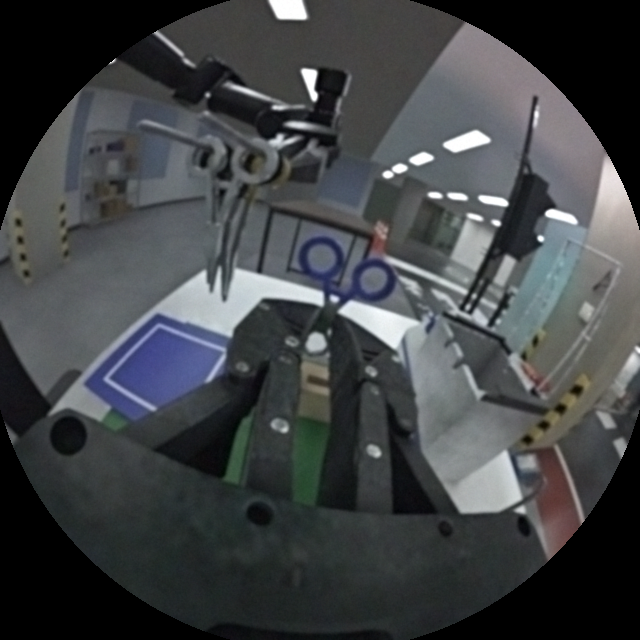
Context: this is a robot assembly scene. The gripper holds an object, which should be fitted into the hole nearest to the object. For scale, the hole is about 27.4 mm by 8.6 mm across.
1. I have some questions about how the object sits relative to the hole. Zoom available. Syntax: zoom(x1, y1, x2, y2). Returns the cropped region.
zoom(190, 250, 400, 460)
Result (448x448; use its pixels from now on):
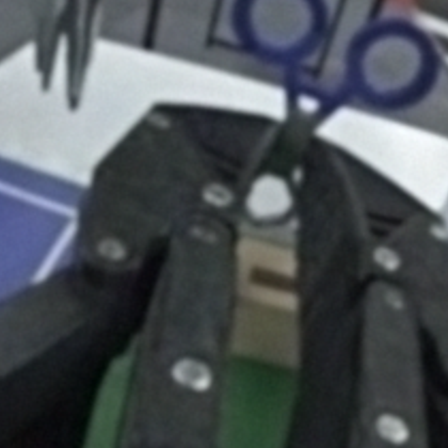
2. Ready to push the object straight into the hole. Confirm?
No. Swing the object's rear end 5 degrees to the left and 4 degrees toward the viewer, pivoting on its bottom. Move the object 18.1 mm to the right and 7.6 mm toward the viewer. Then slide it straight in.
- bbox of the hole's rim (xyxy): [248, 264, 326, 302]
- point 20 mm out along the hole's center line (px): x=305, y=244
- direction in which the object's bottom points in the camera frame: [-0.36, 0.81, 0.46]
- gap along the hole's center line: 13.5 mm
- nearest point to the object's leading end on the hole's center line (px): x=299, y=257
